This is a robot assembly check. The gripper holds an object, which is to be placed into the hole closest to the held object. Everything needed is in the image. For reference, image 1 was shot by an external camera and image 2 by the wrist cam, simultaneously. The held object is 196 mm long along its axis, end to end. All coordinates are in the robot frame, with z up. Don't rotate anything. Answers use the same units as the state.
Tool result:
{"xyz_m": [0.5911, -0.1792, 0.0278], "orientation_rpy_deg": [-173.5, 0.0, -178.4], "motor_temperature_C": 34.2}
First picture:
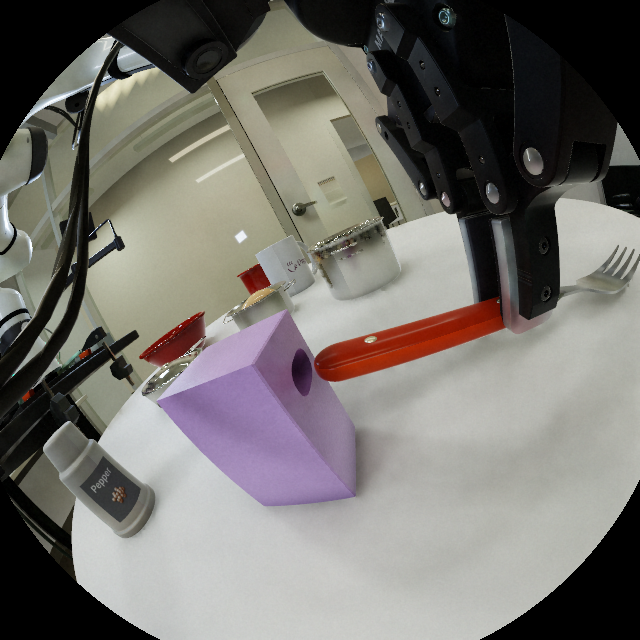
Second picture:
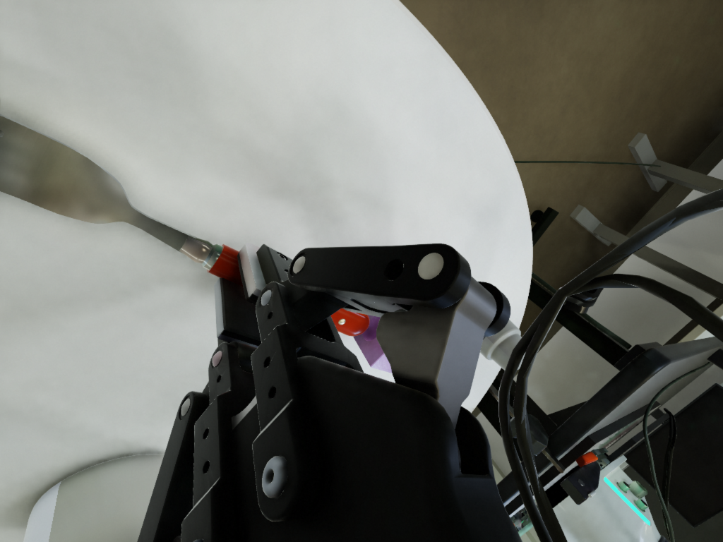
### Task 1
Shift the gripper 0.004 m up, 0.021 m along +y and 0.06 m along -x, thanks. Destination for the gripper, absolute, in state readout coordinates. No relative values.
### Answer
[0.5311, -0.1582, 0.0318]
